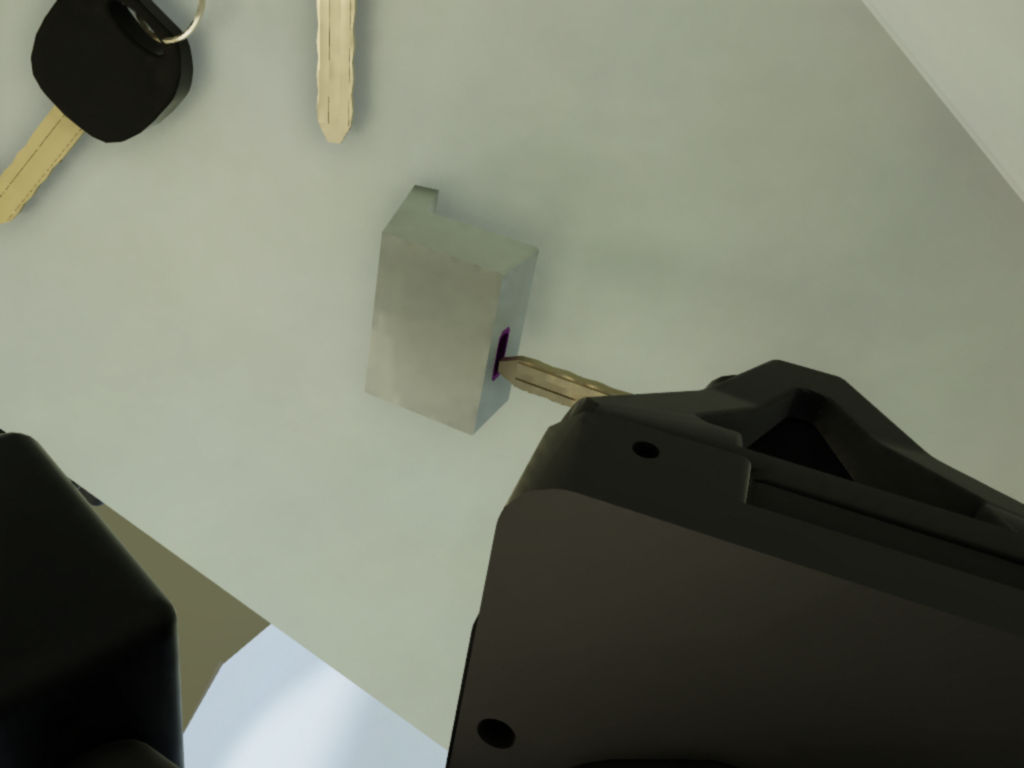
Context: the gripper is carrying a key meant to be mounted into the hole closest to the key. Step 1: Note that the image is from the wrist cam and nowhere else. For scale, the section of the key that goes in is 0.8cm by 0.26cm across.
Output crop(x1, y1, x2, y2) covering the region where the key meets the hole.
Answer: crop(420, 300, 600, 480)
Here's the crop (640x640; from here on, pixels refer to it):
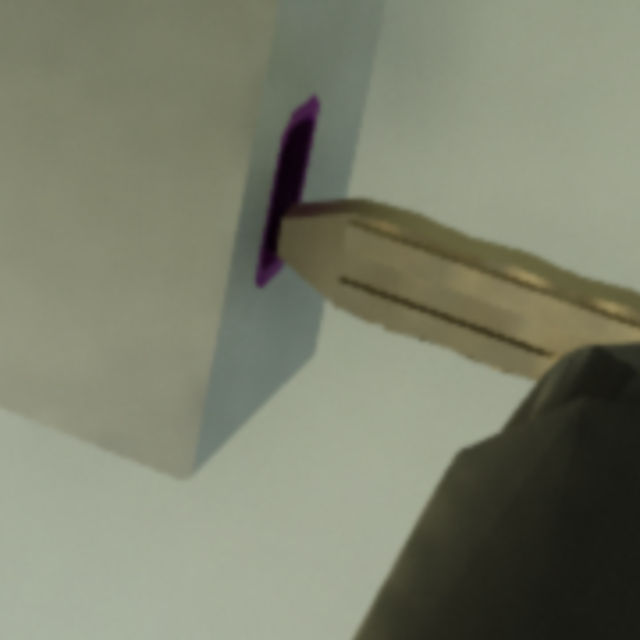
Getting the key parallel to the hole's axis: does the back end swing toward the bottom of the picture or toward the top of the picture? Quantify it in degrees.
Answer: Down, 0.6 deg
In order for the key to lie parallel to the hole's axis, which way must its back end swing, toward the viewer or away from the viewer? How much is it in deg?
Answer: Toward, 4.3 deg
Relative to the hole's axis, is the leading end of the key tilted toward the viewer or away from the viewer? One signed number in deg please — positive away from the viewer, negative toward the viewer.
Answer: -4.3
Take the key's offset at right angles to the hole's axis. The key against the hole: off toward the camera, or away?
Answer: toward the camera
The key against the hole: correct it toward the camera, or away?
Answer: away
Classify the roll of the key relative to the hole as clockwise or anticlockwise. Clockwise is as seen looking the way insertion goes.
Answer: Anticlockwise
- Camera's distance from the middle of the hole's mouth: 18.9 cm
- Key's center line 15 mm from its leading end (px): (522, 316)
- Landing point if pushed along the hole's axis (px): (265, 222)
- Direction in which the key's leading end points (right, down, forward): [-0.92, -0.34, 0.21]
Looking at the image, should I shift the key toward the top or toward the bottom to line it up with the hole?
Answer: Shift it toward the top of the image.
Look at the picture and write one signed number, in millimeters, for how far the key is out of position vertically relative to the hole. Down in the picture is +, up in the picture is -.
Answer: +2.1 mm
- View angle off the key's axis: 77.0 deg
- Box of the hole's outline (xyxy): [262, 114, 312, 268]
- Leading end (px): (284, 229)
